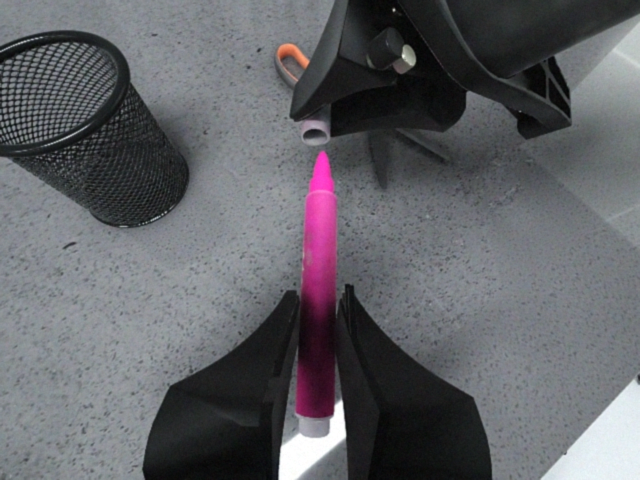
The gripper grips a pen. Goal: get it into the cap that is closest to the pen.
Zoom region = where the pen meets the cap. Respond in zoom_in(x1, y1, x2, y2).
zoom_in(260, 100, 370, 210)
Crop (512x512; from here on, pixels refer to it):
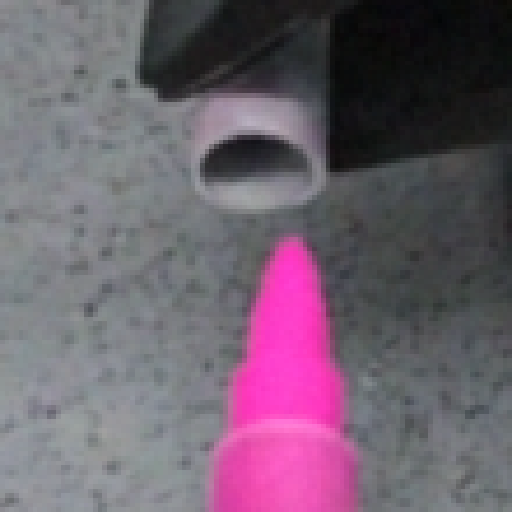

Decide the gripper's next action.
Move the pen 4 mm left. Then push it straight in.

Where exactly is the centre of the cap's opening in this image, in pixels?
(256, 172)

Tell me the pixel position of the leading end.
(292, 242)

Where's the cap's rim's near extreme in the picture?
(257, 133)

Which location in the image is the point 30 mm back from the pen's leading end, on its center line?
(284, 497)

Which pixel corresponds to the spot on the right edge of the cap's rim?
(313, 174)

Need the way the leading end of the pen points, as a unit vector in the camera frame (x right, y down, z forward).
[0.03, -0.95, 0.31]

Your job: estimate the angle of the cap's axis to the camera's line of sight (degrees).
52°

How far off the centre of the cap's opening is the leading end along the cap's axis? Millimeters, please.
10 mm

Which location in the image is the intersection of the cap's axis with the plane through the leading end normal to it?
(253, 245)

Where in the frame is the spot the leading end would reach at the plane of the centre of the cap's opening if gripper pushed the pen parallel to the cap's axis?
(294, 168)

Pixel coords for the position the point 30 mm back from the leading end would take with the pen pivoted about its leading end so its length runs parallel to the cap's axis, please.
(285, 494)

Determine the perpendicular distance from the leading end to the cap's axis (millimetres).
4 mm
